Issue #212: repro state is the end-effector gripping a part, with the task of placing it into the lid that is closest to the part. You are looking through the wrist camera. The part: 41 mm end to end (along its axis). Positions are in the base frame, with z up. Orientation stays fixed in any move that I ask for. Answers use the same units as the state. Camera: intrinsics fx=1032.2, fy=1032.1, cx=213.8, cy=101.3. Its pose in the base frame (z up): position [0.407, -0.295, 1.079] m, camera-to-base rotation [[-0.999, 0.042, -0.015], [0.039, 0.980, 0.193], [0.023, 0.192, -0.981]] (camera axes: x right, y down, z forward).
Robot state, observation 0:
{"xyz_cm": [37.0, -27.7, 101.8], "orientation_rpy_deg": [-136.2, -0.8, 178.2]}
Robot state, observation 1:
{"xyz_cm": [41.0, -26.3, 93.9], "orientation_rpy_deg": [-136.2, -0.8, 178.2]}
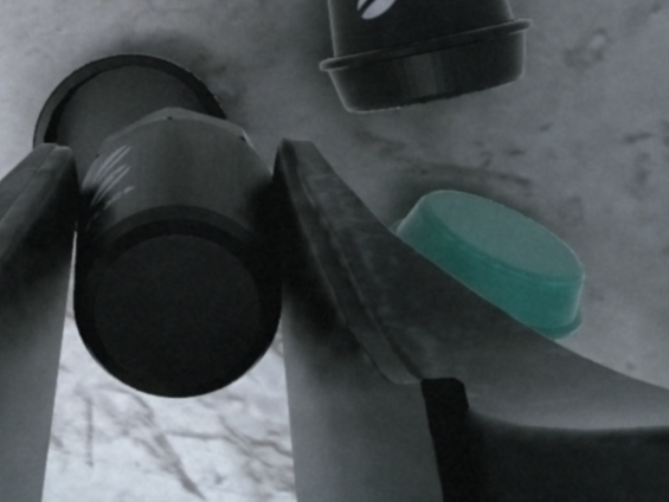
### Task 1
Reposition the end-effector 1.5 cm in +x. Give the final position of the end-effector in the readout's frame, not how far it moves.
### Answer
[42.5, -26.3, 93.9]
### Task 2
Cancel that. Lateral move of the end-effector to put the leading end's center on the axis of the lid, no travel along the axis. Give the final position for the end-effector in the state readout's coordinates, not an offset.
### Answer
[41.9, -26.5, 93.9]
